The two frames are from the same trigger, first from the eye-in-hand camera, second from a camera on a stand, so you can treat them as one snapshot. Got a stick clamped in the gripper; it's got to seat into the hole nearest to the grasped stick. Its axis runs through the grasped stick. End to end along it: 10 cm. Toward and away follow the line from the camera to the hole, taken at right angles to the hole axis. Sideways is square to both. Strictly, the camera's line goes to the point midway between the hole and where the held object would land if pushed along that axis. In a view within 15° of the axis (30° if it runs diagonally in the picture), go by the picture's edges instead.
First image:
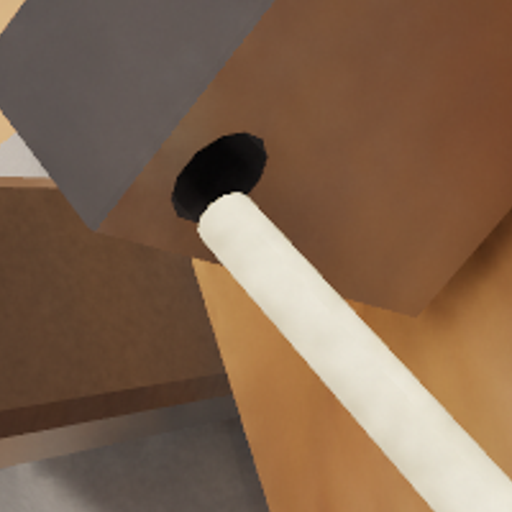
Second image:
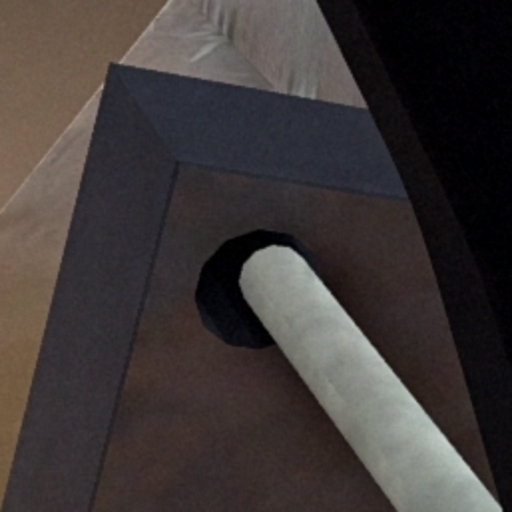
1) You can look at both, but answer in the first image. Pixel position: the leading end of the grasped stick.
[224, 217]
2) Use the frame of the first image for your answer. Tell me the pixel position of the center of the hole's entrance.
[220, 178]
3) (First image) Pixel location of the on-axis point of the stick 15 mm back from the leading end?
[342, 349]
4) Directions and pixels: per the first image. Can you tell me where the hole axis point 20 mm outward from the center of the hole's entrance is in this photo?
[371, 346]
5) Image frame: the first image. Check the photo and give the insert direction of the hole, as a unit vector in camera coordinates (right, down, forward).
[-0.60, -0.61, 0.52]
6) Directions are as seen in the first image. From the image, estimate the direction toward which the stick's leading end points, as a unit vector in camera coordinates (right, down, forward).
[-0.60, -0.59, 0.54]
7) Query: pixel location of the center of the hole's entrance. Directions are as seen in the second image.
[259, 290]
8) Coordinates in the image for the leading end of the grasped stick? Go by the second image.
[273, 277]
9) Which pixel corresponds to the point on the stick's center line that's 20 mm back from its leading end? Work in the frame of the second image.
[364, 398]
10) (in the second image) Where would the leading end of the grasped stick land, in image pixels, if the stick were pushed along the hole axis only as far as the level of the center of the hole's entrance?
[255, 251]
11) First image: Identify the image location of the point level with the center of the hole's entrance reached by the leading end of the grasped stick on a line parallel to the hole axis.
[191, 179]
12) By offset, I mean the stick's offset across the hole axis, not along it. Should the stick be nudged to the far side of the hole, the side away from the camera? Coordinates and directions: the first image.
Yes
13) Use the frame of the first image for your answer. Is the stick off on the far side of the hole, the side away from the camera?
No
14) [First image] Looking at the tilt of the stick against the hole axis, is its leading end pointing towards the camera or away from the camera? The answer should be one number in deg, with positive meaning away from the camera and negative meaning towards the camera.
+1
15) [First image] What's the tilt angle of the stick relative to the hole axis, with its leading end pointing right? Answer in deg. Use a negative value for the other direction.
-1
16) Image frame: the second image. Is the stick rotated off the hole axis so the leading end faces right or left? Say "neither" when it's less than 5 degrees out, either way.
neither
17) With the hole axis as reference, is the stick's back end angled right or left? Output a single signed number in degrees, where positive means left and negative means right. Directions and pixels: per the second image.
-1
